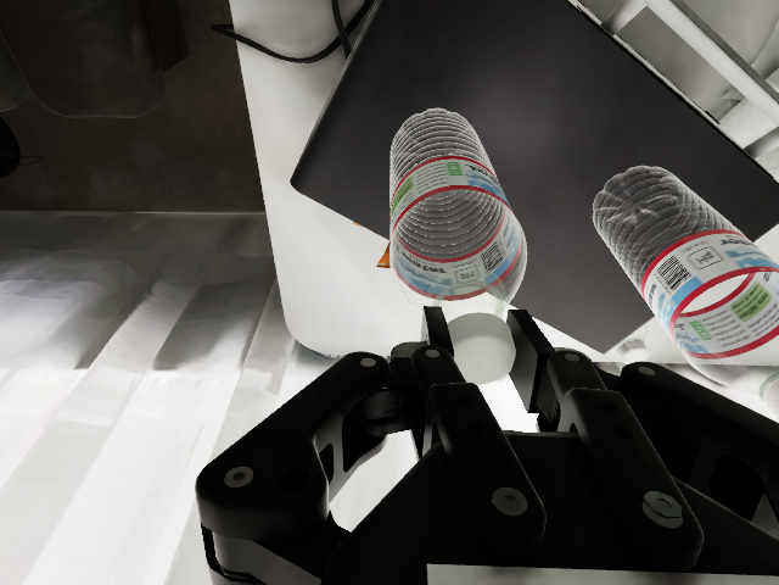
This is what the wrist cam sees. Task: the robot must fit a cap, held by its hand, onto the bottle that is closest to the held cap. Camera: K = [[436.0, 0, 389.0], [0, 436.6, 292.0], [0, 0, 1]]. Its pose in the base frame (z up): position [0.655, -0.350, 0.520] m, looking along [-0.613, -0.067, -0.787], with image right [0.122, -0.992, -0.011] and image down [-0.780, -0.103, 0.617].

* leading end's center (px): x=474, y=340
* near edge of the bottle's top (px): x=462, y=282
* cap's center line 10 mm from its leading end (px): x=478, y=359
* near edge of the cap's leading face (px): x=468, y=313
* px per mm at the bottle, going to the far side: 1.9
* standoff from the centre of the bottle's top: 13 mm
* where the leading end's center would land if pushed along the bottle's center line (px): x=469, y=317
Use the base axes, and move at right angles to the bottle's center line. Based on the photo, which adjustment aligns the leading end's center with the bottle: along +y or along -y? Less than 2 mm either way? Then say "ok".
ok
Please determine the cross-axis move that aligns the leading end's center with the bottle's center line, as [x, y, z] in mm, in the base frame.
[3.2, 1.4, 0.0]
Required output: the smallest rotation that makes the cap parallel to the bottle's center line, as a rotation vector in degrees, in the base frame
[0, 0, 0]
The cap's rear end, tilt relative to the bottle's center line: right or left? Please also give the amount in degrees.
0 degrees
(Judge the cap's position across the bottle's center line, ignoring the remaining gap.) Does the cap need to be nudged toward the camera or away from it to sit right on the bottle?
Toward it
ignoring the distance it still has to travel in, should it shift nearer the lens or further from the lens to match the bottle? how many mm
nearer the lens, 3 mm
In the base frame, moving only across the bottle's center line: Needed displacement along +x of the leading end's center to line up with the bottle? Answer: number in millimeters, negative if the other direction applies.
3
